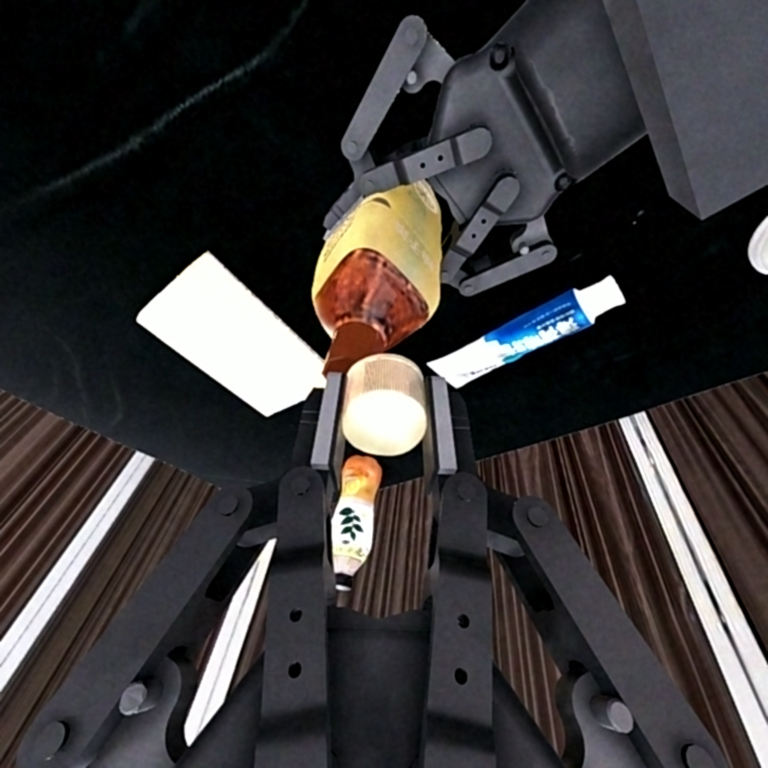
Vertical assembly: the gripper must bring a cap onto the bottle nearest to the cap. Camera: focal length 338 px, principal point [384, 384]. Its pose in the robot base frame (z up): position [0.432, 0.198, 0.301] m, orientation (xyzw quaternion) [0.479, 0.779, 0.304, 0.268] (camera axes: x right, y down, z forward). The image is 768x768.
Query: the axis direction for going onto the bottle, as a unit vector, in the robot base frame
[0.00, 0.00, -1.00]
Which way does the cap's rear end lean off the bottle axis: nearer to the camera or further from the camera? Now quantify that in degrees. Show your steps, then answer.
If it were straight, the cap would be seen about 48° from end-on
It's seen about 34° from end-on
Its rear end leans 48 - 34 = 14° nearer to the camera, so its leading end points further from the camera
Answer: Nearer, 14°
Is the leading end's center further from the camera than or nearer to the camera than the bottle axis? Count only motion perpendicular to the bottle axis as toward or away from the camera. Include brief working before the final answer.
Leading end at [384, 385], bottle at [349, 376]
Gap along the axis ≈ 4.7 mm
Pushed straight on, it lands at [386, 376]
Its miss has a component of 7.5 px nearer to the camera
Scale that way ≈ 1.63 px/mm
Offset = 7.5 / 1.63 = 4.6 mm
Answer: Nearer
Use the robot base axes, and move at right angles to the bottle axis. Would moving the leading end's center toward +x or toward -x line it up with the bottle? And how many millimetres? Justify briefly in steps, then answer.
Move to the right ≈ -15.0 mm, along [-0.22, 0.97, 0.00]
Move further from the camera ≈ 4.6 mm, along [0.97, 0.22, 0.00]
x: -15.0 × -0.22 + 4.6 × 0.97 = 7.8 mm
Answer: +x, 7.8 mm
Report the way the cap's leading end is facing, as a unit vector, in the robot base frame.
[0.27, 0.00, -0.96]
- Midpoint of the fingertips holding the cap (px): [385, 402]
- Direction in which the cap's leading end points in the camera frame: [0.02, -0.55, 0.84]
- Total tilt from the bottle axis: 15°
